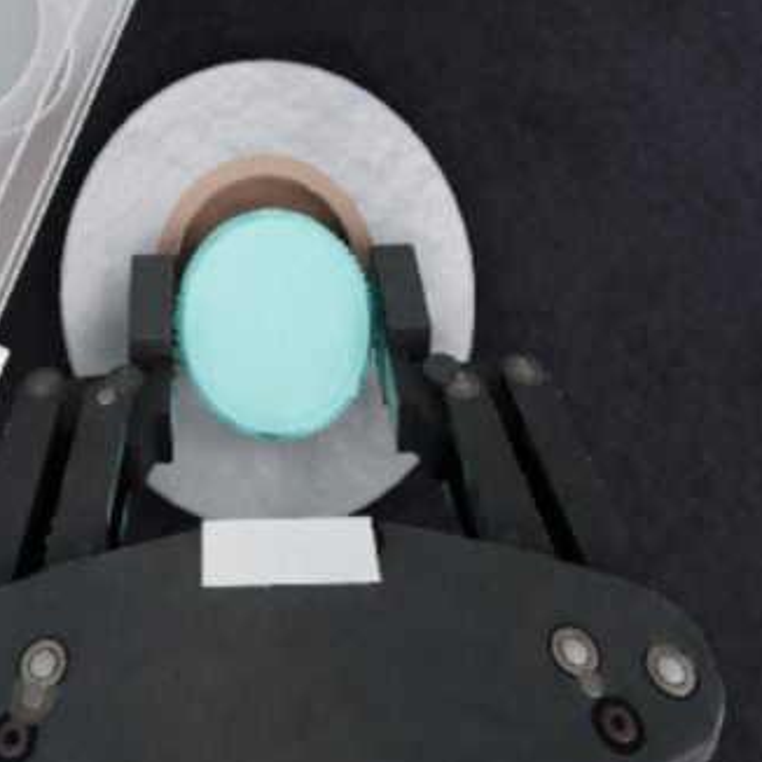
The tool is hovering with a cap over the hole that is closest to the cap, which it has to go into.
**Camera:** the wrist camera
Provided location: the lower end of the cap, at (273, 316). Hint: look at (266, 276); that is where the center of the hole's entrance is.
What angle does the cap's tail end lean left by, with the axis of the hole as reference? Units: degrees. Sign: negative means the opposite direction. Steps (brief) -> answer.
Leading end at (273, 316)
10 mm back along its center line: (275, 320)
If it were straight, that would be at (274, 322)
The difference has a component of 0.5 px right
At about 5.93 px/mm, that's 0.5 / 5.93 = 0.1 mm
Its tail end leans asin(0.1 / 10) = 1° that way, so its leading end points left
Answer: -1

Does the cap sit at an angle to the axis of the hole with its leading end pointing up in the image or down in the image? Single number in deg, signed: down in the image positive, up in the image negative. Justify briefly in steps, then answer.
Leading end at (273, 316)
10 mm back along its center line: (275, 320)
If it were straight, that would be at (274, 322)
The difference has a component of 1.8 px up in the image
At about 6.83 px/mm, that's 1.8 / 6.83 = 0.3 mm
Its tail end leans asin(0.3 / 10) = 2° that way, so its leading end points down in the image
Answer: 2

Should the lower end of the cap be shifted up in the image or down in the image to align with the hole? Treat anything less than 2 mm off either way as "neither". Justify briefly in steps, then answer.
Leading end at (273, 316), hole at (266, 276)
Gap along the axis ≈ 8.9 mm
Pushed straight in, it lands at (272, 311)
Its miss has a component of 34.9 px down in the image
Scale that way ≈ 6.13 px/mm
Offset = 34.9 / 6.13 = 5.7 mm
Answer: up
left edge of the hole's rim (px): (173, 276)
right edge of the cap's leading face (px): (369, 316)
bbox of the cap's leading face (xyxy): [177, 210, 369, 431]
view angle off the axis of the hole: 4 degrees
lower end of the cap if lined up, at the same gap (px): (267, 279)
